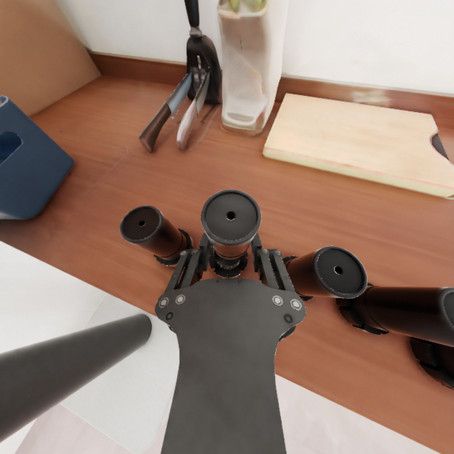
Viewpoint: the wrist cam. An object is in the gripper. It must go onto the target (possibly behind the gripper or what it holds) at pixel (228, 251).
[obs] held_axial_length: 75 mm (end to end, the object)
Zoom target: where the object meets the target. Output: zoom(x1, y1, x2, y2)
zoom(170, 160, 300, 290)
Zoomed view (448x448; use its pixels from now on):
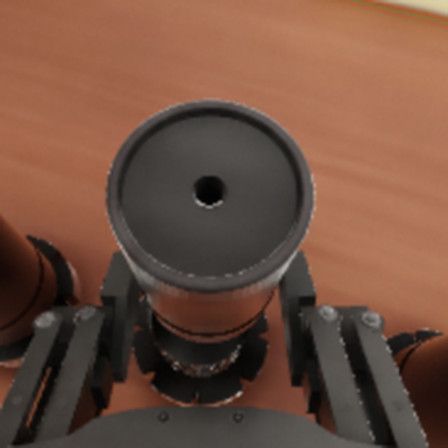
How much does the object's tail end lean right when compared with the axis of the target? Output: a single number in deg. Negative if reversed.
0
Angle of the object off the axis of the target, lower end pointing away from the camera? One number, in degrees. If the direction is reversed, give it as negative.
5
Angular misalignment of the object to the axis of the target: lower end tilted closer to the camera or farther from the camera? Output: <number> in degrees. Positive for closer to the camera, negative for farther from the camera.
-5
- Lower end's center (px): (207, 278)
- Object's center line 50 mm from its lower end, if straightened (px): (208, 212)
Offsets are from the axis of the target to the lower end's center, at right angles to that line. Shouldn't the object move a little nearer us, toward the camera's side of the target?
Yes
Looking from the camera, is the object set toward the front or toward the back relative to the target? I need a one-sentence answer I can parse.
It is set toward the back.
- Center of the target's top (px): (200, 313)
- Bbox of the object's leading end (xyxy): [144, 219, 270, 342]
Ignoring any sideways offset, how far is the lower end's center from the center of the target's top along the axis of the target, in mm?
Unclear from nearly end-on: probably 1 to 19 mm. A side view would settle it.
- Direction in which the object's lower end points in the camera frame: [0.02, 0.33, 0.94]
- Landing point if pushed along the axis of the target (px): (207, 284)
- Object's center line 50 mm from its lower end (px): (208, 230)
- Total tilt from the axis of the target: 5 degrees
